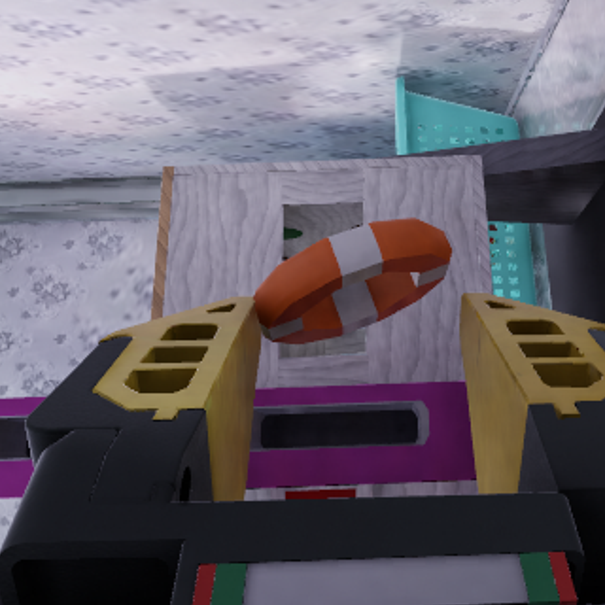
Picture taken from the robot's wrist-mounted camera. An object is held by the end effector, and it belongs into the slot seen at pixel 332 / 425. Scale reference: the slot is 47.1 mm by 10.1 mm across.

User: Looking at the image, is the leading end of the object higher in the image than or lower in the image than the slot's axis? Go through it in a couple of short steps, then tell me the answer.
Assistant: Leading end at [353, 313], slot at [332, 425]
Gap along the axis ≈ 23.3 mm
Pushed straight in, it lands at [358, 328]
Its miss has a component of 97.7 px toward the top of the picture
Scale that way ≈ 3.82 px/mm
Offset = 97.7 / 3.82 = 25.6 mm
Answer: higher
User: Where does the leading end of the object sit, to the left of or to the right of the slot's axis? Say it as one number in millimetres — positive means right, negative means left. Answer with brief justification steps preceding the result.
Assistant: Leading end at [353, 313], slot at [332, 425]
Gap along the axis ≈ 23.3 mm
Pushed straight in, it lands at [358, 328]
Its miss has a component of 23.6 px right
Scale that way ≈ 3.63 px/mm
Offset = 23.6 / 3.63 = 6.5 mm
Answer: +6.5
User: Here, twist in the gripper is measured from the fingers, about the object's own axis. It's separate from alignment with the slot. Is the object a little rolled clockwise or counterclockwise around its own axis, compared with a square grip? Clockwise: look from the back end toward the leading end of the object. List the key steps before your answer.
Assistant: Across its leading end, its midline runs from [321, 325] to [385, 302]
Square in the fingers, that would run from [319, 314] to [388, 313]
So it's rolled about 20° counterclockwise
Answer: counterclockwise
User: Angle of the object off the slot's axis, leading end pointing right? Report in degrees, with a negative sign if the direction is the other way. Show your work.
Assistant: Leading end at [353, 313]
30 mm back along its center line: [354, 273]
If it were straight, that would be at [346, 290]
The difference has a component of 7.6 px right
At about 4.49 px/mm, that's 7.6 / 4.49 = 1.7 mm
Its back end leans asin(1.7 / 30) = 3° that way, so its leading end points left
Answer: -3
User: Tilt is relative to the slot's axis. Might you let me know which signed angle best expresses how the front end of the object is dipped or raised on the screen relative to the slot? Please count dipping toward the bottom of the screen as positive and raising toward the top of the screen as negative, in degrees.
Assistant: +7°
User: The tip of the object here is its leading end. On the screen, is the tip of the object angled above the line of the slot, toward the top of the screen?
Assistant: No
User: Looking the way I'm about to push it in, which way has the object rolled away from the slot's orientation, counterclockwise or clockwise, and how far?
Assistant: Counterclockwise, 19°.
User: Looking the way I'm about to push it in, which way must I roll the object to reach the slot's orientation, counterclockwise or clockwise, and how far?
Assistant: Clockwise, 19°.
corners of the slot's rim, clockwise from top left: [245, 409], [419, 402], [420, 442], [243, 449]
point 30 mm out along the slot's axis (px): [322, 419]
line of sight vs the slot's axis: 5°
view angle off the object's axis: 17°
